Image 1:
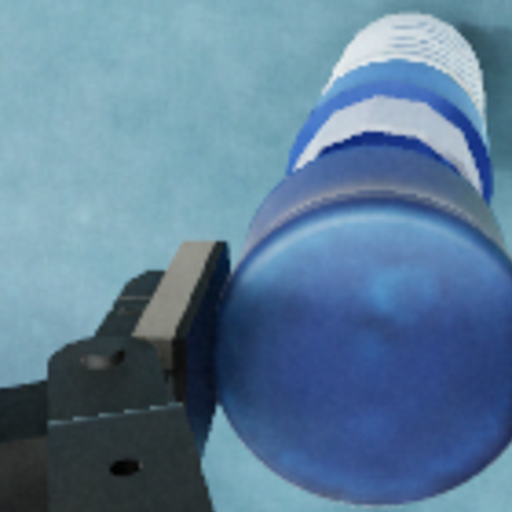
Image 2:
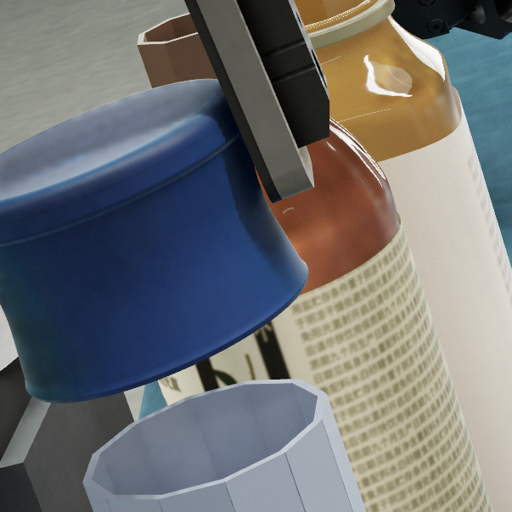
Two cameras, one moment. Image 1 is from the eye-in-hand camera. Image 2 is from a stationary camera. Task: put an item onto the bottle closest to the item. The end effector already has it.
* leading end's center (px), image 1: (374, 272)
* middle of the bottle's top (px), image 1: (380, 223)
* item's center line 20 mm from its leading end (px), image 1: (375, 324)
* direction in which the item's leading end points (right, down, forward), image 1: [0.01, -0.21, 0.98]
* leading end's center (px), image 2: (169, 330)
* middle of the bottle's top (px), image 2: (205, 437)
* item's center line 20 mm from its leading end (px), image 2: (117, 214)
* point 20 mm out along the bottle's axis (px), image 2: (164, 322)
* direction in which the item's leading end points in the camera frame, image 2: [0.35, 0.89, 0.30]
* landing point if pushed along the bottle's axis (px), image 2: (204, 429)
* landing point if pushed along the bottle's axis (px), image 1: (380, 240)
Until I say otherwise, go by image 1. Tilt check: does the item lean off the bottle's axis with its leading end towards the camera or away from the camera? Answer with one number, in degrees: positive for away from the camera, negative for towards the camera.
-2
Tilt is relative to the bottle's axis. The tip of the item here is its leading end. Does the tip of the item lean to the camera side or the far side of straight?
It leans to the camera side, by 2°.
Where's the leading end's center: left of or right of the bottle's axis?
right
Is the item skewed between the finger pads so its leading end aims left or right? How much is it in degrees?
0 degrees
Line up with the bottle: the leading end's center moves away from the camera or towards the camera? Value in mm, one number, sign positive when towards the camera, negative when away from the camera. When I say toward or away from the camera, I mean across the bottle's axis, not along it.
3.3
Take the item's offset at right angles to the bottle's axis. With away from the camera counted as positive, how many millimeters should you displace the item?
-3.3 mm
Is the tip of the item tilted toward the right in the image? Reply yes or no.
no
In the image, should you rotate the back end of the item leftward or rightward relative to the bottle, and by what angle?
Leftward, 5°
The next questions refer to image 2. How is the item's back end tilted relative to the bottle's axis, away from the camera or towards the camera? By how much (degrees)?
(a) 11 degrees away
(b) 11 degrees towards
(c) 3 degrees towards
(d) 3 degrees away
d
